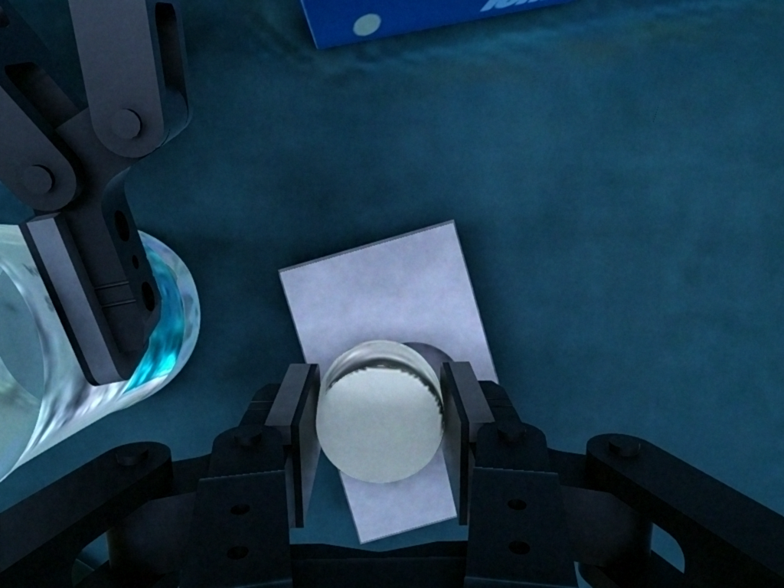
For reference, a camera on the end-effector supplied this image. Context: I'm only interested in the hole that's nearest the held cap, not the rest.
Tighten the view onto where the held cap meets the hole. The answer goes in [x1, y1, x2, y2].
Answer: [200, 220, 510, 530]
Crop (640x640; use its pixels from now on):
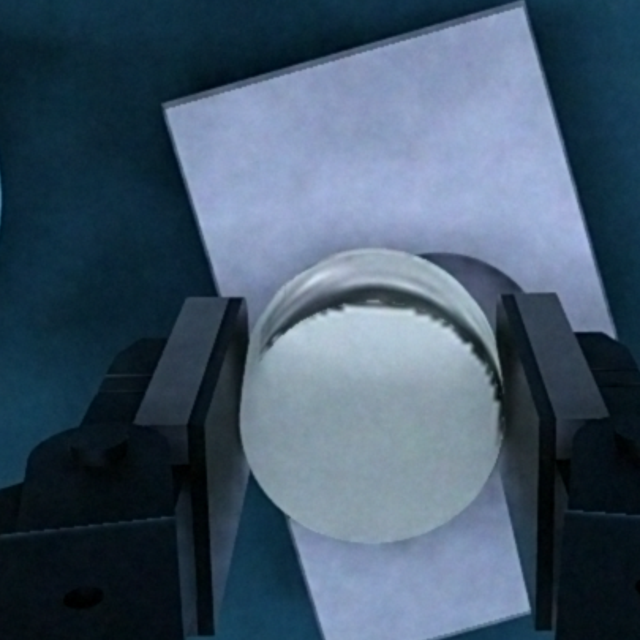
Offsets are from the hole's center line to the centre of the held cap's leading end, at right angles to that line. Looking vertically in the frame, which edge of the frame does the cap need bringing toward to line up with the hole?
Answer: The bottom edge
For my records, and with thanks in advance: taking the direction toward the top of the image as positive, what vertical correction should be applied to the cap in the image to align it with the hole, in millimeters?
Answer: -8 mm
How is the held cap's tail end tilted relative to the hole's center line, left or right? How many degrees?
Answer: 1° right
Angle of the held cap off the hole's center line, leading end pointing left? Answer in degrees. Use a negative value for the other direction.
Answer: 1
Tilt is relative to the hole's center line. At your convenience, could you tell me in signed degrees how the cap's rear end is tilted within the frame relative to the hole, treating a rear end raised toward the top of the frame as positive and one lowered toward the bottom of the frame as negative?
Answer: -9°
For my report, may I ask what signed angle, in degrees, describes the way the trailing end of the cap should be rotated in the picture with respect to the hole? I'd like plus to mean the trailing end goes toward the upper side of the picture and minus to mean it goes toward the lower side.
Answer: +9°
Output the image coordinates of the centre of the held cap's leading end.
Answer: (372, 361)
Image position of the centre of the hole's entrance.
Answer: (438, 363)
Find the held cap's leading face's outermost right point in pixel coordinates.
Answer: (491, 360)
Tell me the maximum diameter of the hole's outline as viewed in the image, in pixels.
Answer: 223
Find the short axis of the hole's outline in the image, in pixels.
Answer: 218
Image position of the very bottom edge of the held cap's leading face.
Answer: (372, 470)
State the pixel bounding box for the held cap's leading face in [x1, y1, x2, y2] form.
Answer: [252, 247, 490, 470]
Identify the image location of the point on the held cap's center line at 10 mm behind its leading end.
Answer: (372, 393)
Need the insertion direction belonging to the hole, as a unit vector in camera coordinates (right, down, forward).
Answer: [-0.01, -0.08, 1.00]
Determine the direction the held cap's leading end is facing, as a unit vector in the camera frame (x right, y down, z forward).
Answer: [-0.02, -0.23, 0.97]
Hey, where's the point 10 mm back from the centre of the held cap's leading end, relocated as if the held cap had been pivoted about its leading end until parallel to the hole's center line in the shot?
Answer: (371, 381)
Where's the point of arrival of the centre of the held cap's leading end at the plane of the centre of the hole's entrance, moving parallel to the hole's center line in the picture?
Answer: (373, 312)
